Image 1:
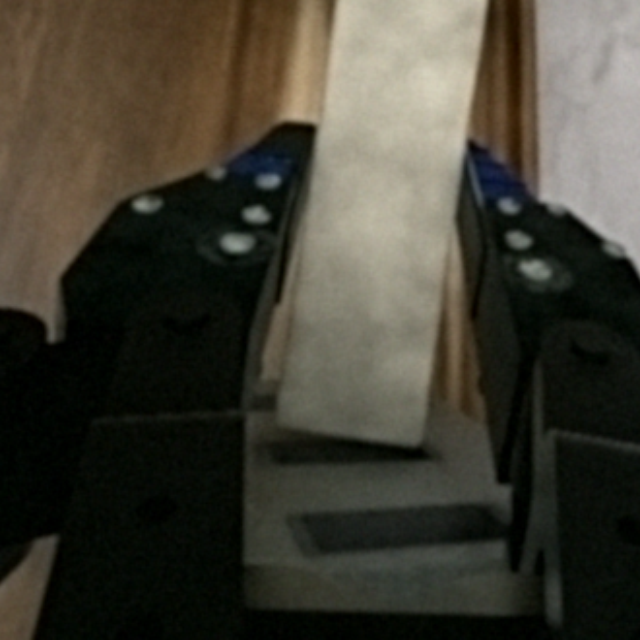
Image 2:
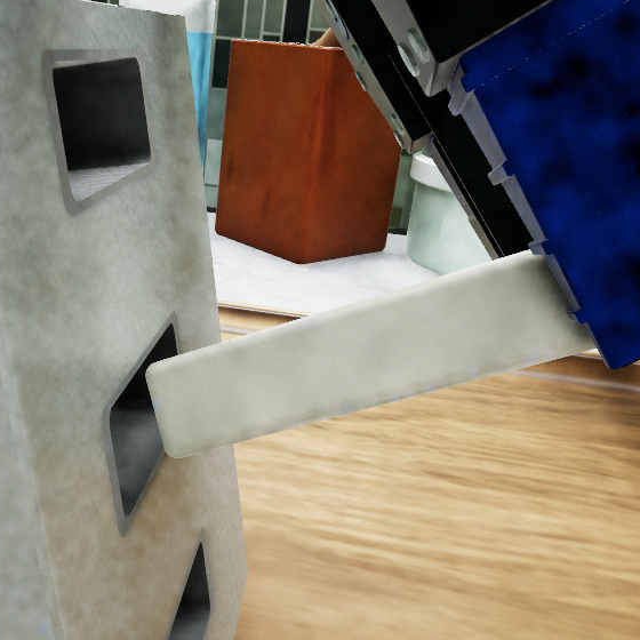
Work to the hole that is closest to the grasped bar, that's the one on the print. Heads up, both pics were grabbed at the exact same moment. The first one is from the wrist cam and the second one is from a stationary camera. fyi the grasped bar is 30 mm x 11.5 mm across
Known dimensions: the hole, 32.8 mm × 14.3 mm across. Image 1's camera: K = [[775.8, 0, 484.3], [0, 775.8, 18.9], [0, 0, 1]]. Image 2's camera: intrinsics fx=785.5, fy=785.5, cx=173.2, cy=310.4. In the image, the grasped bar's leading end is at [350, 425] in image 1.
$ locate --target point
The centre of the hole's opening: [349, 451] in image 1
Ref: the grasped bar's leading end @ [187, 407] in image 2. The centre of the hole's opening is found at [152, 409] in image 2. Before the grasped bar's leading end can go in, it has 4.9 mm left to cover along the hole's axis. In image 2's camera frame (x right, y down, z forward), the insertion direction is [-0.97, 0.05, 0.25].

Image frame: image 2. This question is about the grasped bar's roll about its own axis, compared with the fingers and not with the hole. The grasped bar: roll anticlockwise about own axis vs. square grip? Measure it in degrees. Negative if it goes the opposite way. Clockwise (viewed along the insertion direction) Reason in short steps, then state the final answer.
Across its leading end, its midline runs from [176, 365] to [199, 449]
Square in the fingers, that would run from [174, 366] to [200, 448]
So it's rolled about 8° clockwise
Answer: -8
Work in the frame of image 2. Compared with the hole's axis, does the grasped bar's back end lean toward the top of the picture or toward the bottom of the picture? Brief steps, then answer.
Leading end at [187, 407]
30 mm back along its center line: [412, 344]
If it were straight, that would be at [422, 402]
The difference has a component of 58.4 px toward the top of the picture
At about 8.11 px/mm, that's 58.4 / 8.11 = 7.2 mm
Its back end leans asin(7.2 / 30) = 14° that way, so its leading end points toward the bottom of the picture
Answer: up
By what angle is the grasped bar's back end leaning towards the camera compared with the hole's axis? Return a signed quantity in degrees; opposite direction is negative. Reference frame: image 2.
3
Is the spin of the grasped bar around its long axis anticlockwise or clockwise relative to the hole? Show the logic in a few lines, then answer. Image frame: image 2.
Across its leading end, its midline runs from [176, 365] to [199, 449]
Matched to the hole, that would run from [172, 369] to [202, 444]
So it's rolled about 22° clockwise
Answer: clockwise
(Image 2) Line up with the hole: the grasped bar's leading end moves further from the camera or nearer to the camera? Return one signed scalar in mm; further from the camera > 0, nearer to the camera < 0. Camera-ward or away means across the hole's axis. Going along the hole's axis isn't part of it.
-0.3
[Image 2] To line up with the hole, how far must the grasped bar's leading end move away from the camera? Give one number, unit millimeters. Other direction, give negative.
-0.3
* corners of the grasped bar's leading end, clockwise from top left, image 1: [286, 401], [424, 421], [420, 451], [271, 429]
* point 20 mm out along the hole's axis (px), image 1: [362, 347]
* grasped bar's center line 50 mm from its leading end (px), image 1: [385, 187]
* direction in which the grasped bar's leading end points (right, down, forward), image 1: [-0.15, 0.99, 0.00]
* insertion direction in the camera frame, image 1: [-0.10, 0.97, -0.24]
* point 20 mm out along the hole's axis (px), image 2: [301, 406]
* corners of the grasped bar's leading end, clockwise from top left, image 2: [138, 366], [205, 365], [225, 439], [164, 462]
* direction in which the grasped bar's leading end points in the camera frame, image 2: [-0.92, 0.29, 0.27]
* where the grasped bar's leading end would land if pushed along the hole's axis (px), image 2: [152, 407]
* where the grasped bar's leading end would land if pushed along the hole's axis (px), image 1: [347, 451]
